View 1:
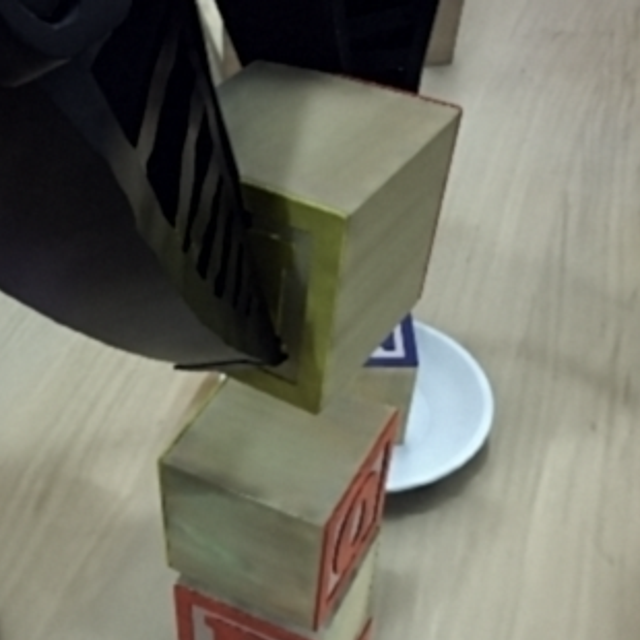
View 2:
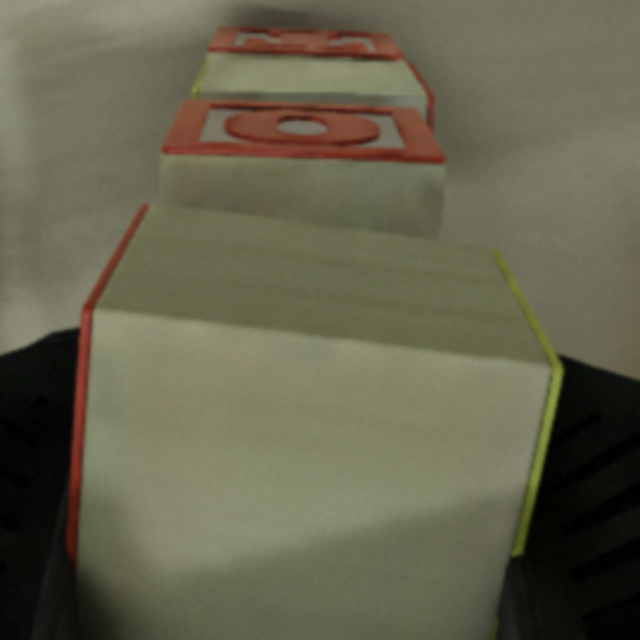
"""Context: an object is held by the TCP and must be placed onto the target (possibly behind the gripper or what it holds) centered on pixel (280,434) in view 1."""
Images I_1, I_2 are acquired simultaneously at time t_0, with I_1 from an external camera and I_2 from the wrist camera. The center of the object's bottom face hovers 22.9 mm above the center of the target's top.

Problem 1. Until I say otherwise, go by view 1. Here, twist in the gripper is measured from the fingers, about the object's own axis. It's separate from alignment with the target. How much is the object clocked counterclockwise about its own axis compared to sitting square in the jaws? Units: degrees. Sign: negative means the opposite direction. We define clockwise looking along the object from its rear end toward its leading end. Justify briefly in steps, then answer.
Across its leading end, its midline runs from (200, 286) to (372, 355)
Square in the fingers, that would run from (193, 292) to (378, 348)
So it's rolled about 7° clockwise
So: -7

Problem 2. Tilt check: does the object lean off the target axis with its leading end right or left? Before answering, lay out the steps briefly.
Leading end at (282, 319)
20 mm back along its center line: (293, 192)
If it were straight, that would be at (288, 192)
The difference has a component of 5.3 px right
At about 7.88 px/mm, that's 5.3 / 7.88 = 0.7 mm
Its rear end leans asin(0.7 / 20) = 2° that way, so its leading end points left
So: Left

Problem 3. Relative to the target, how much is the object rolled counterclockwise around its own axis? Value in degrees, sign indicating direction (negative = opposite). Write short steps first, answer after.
Across its leading end, its midline runs from (200, 286) to (372, 355)
Matched to the target, that would run from (195, 290) to (376, 350)
So it's rolled about 5° clockwise
So: -5
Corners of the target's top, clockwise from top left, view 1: (239, 355), (402, 408), (329, 529), (154, 460)
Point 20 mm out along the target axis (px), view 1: (285, 336)
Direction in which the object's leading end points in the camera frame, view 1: [0.03, 0.66, 0.75]
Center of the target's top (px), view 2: (297, 292)
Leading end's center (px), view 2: (299, 384)
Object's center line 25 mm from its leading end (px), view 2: (296, 517)
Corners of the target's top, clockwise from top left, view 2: (158, 145), (448, 156), (426, 428), (158, 420)
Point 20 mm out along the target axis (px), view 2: (299, 364)
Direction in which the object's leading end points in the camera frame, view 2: [0.00, -0.35, 0.94]
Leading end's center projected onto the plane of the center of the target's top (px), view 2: (297, 298)
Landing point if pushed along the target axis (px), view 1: (277, 432)

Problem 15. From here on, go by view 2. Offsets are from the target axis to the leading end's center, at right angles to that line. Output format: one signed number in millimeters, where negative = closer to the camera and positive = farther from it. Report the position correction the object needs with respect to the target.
-0.6
